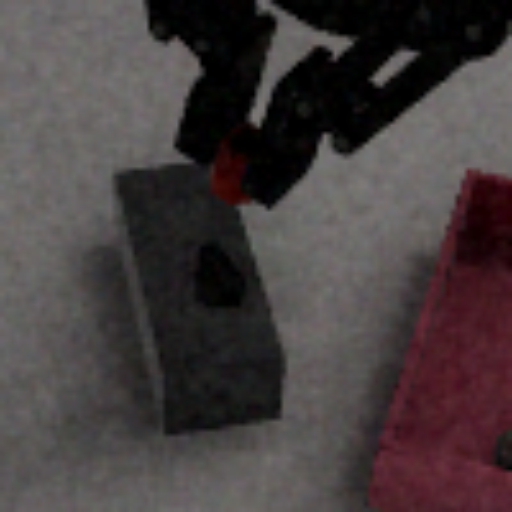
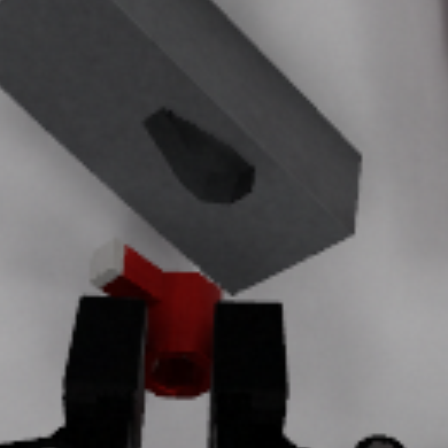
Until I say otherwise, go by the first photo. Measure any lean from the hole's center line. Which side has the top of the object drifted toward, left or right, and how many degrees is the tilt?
Right, 8°
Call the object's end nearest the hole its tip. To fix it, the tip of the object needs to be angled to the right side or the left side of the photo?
It needs to be angled to the right side.
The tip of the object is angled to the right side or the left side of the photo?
It is angled to the left side.
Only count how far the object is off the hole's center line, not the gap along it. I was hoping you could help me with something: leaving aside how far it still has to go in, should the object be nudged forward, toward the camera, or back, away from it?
forward
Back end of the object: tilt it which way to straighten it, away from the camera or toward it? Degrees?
Away from the camera, 6°
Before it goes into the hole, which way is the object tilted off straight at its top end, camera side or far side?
Camera side
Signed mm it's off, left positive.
-2.5 mm
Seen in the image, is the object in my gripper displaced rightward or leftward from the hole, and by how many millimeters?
Rightward, 2.5 mm
